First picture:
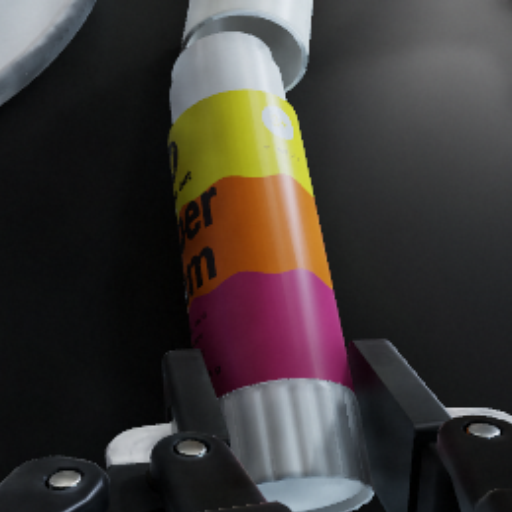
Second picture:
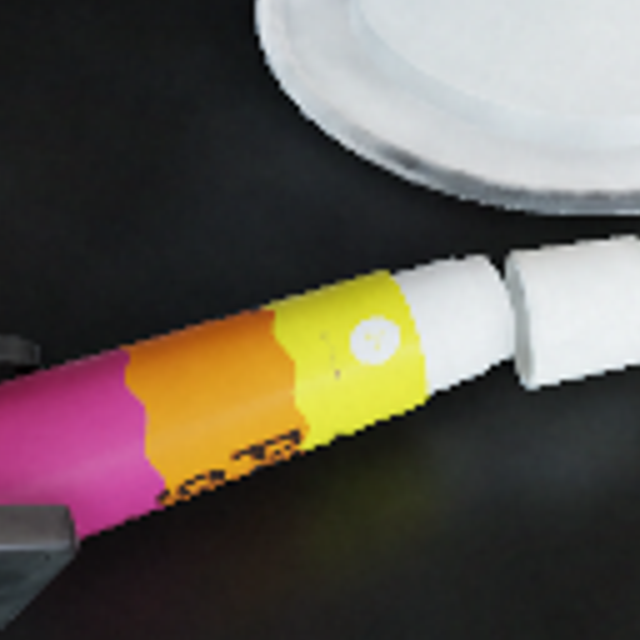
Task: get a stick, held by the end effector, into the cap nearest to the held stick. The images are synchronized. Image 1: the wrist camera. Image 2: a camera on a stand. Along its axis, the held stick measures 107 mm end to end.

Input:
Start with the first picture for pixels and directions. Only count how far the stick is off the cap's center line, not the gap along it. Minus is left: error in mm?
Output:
-4.7 mm

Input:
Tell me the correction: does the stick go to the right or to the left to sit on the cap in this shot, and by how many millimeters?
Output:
To the right, 4.7 millimeters

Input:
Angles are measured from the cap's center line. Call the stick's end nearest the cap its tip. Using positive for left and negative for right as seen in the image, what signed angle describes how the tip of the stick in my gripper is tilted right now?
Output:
13°

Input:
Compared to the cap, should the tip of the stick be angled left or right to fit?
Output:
Right.

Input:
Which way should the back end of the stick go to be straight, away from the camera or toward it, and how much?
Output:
Away from the camera, 2 degrees.

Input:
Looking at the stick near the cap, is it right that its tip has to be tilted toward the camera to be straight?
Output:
Yes

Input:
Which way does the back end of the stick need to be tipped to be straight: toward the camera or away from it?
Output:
The back end needs to be tipped away from the camera.
